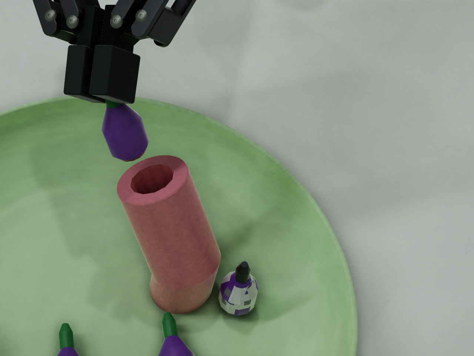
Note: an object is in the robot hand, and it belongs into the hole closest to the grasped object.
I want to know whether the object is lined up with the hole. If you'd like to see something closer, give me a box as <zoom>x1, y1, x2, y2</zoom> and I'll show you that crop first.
<zoom>70, 80, 230, 240</zoom>
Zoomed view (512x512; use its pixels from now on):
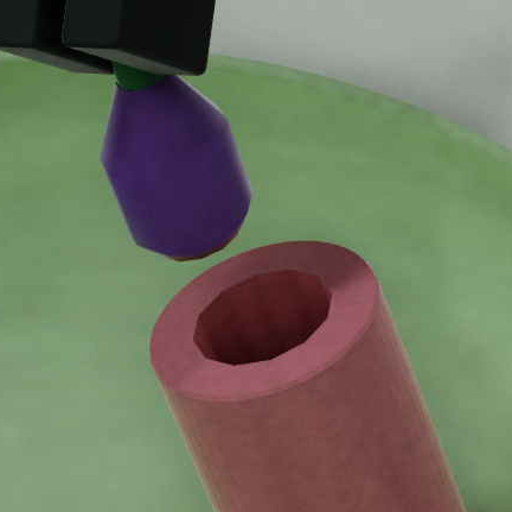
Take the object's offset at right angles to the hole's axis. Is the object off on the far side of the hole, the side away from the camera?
Yes
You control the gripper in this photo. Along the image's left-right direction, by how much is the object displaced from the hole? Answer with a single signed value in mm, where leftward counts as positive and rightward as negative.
+3.3 mm
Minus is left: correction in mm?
3.3 mm
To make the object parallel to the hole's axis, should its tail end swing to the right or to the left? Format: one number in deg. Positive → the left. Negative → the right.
2.1
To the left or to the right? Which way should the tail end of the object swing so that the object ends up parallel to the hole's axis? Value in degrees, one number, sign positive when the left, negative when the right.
2.1
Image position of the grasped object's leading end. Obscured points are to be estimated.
[197, 233]
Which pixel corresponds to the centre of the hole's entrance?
[262, 316]
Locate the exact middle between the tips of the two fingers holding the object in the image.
[89, 81]
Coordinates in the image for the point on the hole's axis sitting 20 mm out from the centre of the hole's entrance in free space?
[209, 186]
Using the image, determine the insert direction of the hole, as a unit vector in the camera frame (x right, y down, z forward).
[0.27, 0.76, 0.60]
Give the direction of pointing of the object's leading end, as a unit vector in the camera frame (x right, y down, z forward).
[0.24, 0.77, 0.59]
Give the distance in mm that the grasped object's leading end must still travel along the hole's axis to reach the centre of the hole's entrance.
13.0 mm
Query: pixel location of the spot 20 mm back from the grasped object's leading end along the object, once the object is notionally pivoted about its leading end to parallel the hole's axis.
[142, 99]
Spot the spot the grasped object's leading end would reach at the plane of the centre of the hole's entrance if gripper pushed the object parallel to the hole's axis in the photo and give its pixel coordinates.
[232, 317]
